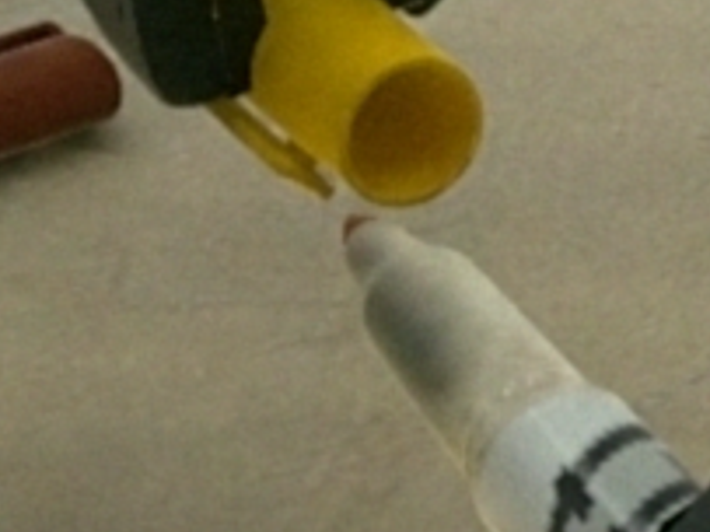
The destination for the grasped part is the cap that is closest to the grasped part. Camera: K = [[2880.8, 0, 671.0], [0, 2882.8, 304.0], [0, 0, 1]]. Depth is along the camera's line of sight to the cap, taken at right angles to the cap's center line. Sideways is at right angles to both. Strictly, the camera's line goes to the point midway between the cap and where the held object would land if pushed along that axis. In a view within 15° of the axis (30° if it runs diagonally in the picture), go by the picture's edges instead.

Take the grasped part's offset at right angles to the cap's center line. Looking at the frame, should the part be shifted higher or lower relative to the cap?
Higher

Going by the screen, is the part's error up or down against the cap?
The error is down on the screen.

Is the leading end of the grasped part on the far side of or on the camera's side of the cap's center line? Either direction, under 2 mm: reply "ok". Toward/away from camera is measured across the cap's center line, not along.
Camera's side

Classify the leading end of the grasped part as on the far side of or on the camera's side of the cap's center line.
Camera's side

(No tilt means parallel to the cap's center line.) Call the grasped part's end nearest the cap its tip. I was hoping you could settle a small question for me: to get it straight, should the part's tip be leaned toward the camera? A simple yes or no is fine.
Yes
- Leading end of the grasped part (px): (352, 222)
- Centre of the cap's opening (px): (412, 133)
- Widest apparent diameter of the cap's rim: 140 px
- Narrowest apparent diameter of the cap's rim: 115 px
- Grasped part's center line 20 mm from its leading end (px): (465, 356)
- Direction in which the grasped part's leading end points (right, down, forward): [-0.42, -0.41, 0.81]
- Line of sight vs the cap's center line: 35.4°
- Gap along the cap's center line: 7 mm
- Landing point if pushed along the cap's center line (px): (306, 179)
